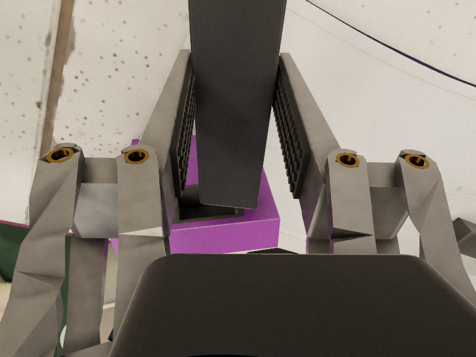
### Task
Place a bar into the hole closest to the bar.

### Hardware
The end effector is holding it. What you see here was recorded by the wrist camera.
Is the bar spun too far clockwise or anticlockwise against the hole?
clockwise
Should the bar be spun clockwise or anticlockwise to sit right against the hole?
anticlockwise
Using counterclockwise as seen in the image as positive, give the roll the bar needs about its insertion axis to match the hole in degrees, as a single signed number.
13
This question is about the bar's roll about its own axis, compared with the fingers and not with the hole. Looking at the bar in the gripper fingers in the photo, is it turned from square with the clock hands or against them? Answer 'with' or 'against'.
with
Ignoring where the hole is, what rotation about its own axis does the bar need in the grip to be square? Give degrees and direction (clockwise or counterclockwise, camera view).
7° counterclockwise
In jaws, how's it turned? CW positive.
+7°
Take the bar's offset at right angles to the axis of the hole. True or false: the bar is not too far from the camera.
True
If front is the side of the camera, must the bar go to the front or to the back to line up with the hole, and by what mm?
To the back, 6.2 mm.
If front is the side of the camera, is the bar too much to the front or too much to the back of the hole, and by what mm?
Too much to the front, 6.2 mm.
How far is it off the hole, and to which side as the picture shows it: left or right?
16.3 mm to the right
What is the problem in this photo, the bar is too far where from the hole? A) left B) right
B
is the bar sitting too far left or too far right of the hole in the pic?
too far right
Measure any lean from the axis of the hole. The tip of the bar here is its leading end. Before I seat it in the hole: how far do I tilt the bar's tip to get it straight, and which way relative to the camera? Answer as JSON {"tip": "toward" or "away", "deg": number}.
{"tip": "toward", "deg": 7}
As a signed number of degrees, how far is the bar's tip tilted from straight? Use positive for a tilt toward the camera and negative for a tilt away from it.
-7°
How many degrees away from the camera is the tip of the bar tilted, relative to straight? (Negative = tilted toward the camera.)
7°
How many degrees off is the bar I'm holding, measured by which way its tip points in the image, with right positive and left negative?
-3°
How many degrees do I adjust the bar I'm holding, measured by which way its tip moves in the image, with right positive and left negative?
3°
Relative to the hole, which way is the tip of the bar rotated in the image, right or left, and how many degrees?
Left, 3 degrees
